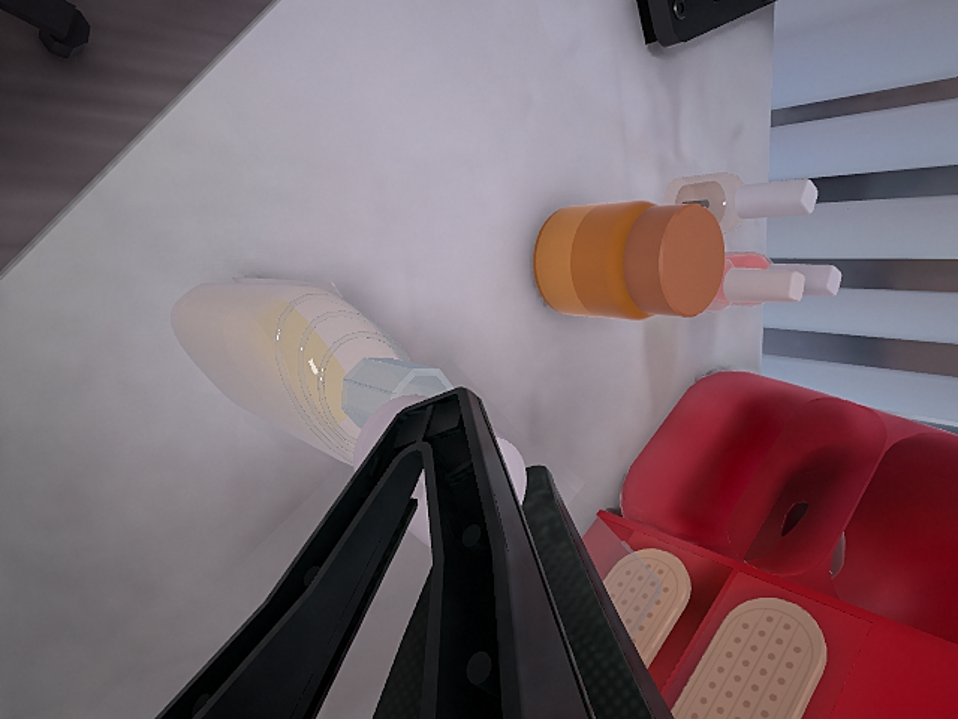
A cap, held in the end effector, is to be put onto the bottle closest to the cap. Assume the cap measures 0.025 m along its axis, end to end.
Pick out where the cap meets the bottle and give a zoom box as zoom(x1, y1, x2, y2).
zoom(260, 250, 520, 510)
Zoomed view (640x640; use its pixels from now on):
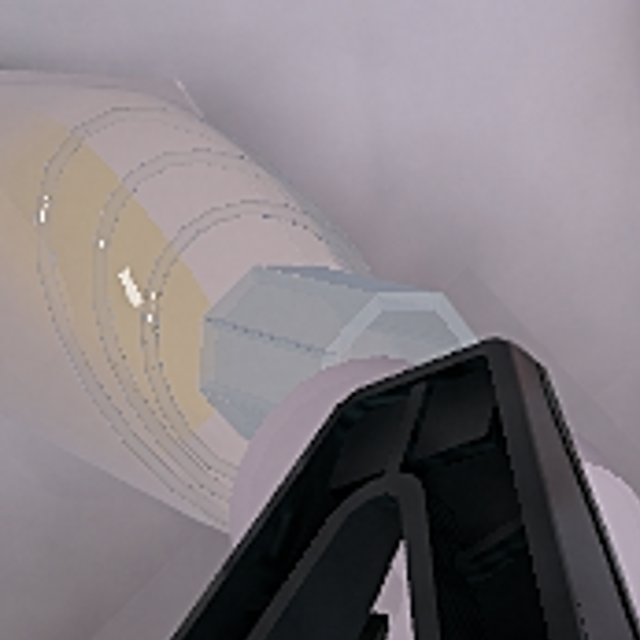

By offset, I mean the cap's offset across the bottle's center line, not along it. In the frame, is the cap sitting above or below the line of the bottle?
Below

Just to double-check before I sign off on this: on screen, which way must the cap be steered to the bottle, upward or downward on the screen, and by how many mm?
Upward, 9 mm

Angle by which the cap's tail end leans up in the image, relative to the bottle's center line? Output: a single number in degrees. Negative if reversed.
-5

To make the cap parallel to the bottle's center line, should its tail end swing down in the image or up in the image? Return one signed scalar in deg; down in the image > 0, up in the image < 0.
-5

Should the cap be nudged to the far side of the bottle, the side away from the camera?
Yes

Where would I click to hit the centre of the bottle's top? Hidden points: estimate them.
(402, 388)

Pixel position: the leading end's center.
(359, 493)

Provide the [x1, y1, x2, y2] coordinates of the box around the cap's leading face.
[229, 356, 477, 628]

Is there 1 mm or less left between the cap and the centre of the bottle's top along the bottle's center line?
no

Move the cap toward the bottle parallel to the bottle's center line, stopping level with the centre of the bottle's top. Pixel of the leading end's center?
(310, 473)

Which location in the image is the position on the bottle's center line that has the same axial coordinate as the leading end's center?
(454, 404)
